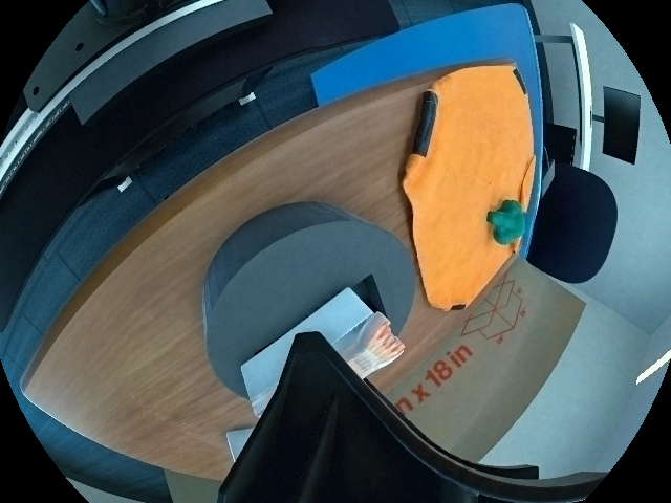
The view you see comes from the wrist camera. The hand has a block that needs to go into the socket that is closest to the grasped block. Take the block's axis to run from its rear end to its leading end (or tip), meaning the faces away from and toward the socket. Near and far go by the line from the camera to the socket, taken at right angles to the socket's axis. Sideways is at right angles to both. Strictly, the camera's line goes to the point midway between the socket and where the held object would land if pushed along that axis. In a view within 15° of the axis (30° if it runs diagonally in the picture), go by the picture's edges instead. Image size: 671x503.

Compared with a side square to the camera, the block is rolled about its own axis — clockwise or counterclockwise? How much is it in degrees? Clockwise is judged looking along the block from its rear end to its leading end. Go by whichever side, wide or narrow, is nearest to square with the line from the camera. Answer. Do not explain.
Counterclockwise, 12°

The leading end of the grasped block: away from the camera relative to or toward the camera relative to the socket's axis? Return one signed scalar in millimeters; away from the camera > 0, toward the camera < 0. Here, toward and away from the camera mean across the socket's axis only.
-5.0

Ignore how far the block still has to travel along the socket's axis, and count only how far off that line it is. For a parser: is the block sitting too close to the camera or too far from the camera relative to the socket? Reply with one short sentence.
It is too close to the camera.

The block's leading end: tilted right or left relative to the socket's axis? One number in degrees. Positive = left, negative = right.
-1

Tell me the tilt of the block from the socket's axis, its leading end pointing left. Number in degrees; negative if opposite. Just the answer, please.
-1

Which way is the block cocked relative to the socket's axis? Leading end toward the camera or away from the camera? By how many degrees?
Toward, 1°
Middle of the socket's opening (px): [328, 336]
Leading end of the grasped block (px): [309, 344]
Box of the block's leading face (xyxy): [239, 285, 371, 388]
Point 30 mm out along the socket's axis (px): [358, 375]
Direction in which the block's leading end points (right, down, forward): [-0.46, -0.41, 0.79]
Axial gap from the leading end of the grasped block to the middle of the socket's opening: 1.8 mm
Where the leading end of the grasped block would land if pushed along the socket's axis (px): [308, 342]
